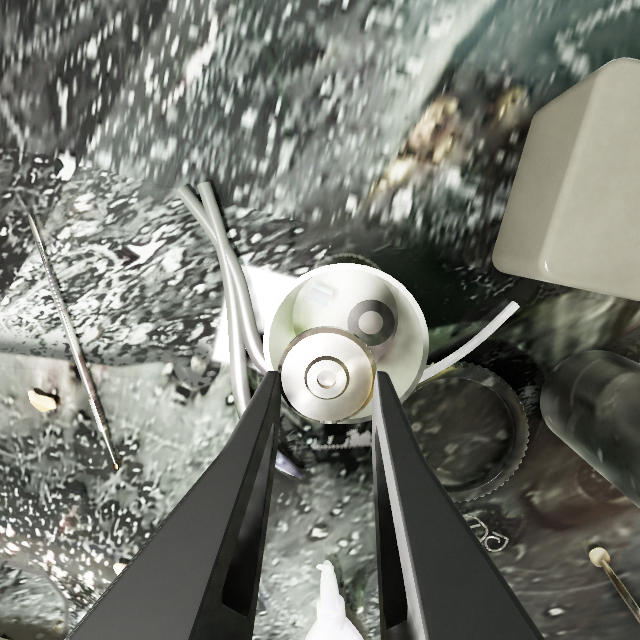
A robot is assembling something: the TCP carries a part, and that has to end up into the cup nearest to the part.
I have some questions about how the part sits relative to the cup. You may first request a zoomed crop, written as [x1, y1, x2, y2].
[160, 180, 520, 540]
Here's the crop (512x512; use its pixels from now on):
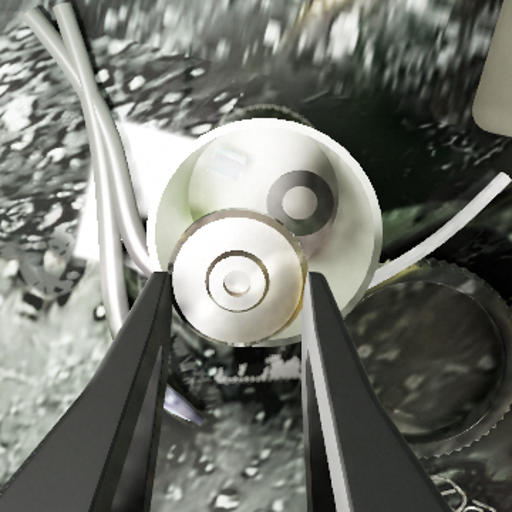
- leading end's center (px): (238, 274)
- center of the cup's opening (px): (263, 237)
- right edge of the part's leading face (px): (307, 279)
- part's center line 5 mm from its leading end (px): (237, 280)
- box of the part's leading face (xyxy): [170, 206, 307, 339]
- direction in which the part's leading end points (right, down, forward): [0.05, -0.16, 0.99]
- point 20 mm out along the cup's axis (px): (263, 259)
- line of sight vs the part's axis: 16°
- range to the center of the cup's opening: 14.9 cm
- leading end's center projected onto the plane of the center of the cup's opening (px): (241, 251)
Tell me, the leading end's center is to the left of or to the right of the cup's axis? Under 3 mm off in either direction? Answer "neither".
left
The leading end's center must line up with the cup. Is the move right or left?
right
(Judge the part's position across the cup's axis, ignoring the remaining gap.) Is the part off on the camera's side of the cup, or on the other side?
the other side
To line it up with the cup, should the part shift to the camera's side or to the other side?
the camera's side
